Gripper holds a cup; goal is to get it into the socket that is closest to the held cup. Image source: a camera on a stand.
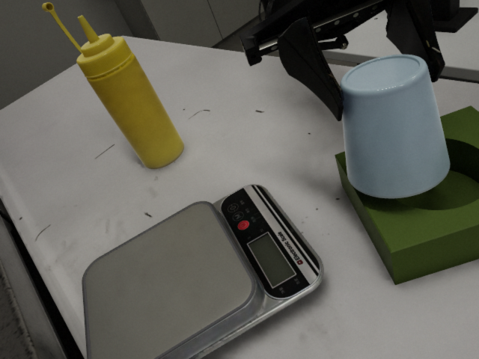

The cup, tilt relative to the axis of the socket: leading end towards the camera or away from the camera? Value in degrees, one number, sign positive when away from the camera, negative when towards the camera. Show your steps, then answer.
If it were straight, the cup would be seen about 47° from end-on
It's seen about 53° from end-on
Its rear end leans 53 - 47 = 6° away from the camera, so its leading end points towards the camera
Answer: -6
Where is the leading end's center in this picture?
[395, 167]
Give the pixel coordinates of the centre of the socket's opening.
[433, 171]
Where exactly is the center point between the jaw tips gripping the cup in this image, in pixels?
[389, 96]
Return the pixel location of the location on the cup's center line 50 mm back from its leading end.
[387, 111]
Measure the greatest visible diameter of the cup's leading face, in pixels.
103 px
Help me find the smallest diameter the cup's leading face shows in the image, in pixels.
58 px
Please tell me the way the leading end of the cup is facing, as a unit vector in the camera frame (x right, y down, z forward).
[0.34, 0.77, 0.53]
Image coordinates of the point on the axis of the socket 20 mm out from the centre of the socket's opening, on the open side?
[432, 152]
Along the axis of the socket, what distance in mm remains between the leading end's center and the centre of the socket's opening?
12.7 mm
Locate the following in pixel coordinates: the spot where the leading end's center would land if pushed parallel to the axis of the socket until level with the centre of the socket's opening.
[396, 178]
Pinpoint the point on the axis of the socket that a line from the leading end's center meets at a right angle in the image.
[432, 159]
